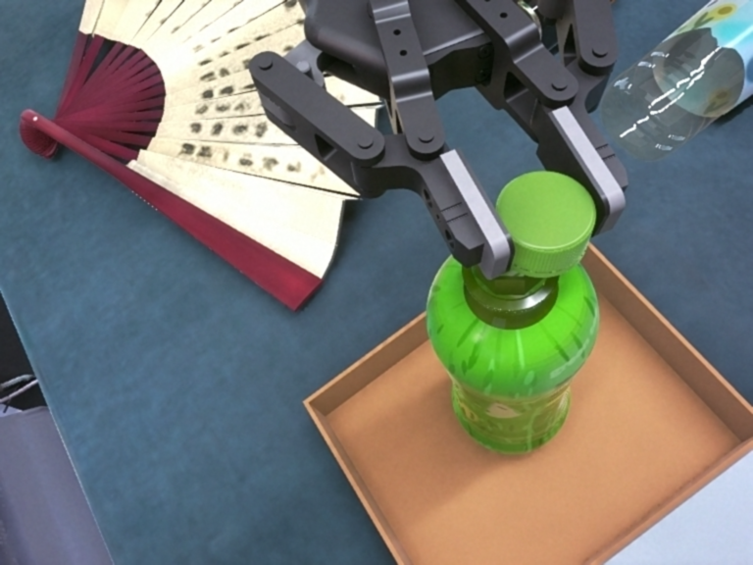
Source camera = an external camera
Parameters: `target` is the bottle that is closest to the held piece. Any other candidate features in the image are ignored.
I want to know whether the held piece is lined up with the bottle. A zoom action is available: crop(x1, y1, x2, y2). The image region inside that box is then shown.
crop(420, 100, 660, 340)
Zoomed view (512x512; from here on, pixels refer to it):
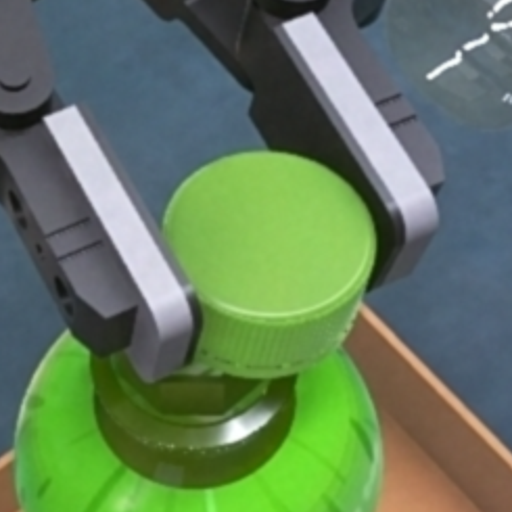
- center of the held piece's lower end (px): (253, 290)
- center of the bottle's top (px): (192, 315)
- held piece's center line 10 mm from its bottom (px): (263, 254)
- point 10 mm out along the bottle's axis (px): (193, 283)
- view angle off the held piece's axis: 32 degrees
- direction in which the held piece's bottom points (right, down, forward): [0.10, 0.46, 0.88]
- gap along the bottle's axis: 3.4 mm
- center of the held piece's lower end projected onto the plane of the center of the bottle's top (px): (252, 301)
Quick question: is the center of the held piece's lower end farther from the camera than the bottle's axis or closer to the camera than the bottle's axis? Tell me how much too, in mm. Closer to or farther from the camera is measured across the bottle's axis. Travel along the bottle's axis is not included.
2.7 mm farther
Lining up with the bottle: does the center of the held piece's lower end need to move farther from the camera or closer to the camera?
closer
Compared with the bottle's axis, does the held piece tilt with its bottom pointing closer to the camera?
yes
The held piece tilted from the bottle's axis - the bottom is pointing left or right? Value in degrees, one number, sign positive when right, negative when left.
-5
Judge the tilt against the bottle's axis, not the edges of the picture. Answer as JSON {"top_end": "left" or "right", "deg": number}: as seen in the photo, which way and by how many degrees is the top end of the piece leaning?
{"top_end": "right", "deg": 5}
